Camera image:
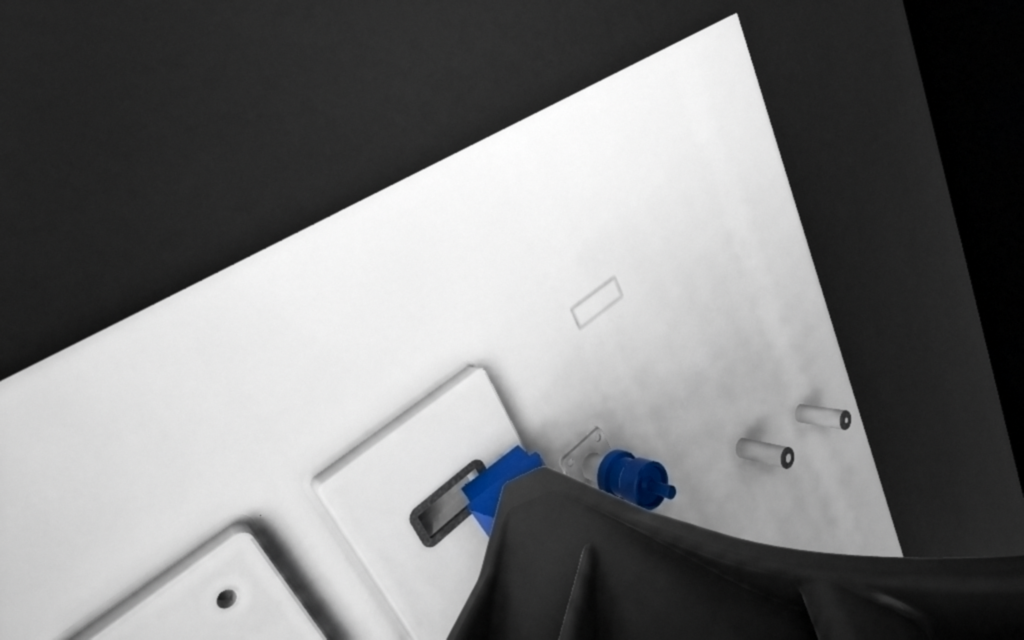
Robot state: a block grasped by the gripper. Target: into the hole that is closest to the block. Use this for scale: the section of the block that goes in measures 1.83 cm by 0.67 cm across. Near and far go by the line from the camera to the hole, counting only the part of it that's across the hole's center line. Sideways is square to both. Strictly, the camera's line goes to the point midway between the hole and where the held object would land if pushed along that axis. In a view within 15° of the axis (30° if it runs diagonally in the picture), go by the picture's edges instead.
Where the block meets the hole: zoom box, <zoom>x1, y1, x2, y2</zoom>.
<zoom>380, 340, 620, 580</zoom>
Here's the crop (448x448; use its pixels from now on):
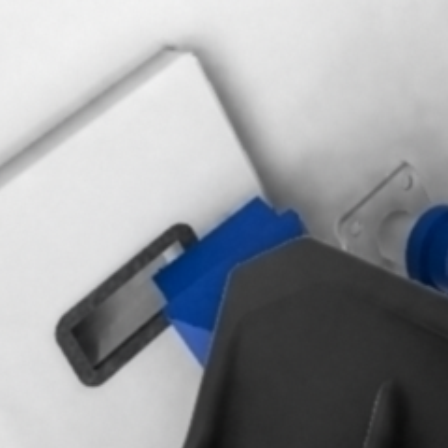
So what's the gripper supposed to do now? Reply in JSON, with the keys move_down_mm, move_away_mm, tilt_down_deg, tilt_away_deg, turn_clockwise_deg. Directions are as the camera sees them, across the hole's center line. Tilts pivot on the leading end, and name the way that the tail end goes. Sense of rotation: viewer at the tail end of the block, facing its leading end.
{"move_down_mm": 10.5, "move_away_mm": -6.1, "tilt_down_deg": -13, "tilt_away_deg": 3, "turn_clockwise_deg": 5}
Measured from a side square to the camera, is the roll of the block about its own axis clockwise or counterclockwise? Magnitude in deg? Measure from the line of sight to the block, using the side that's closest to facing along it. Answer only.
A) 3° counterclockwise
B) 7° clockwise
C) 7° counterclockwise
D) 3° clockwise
B
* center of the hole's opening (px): [138, 303]
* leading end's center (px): [216, 253]
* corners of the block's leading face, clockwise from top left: [150, 277], [257, 195], [279, 229], [174, 311]
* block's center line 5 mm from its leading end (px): [230, 268]
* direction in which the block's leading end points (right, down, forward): [-0.40, -0.19, 0.90]
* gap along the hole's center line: 2.9 mm
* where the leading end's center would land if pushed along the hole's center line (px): [205, 248]
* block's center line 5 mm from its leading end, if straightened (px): [236, 261]
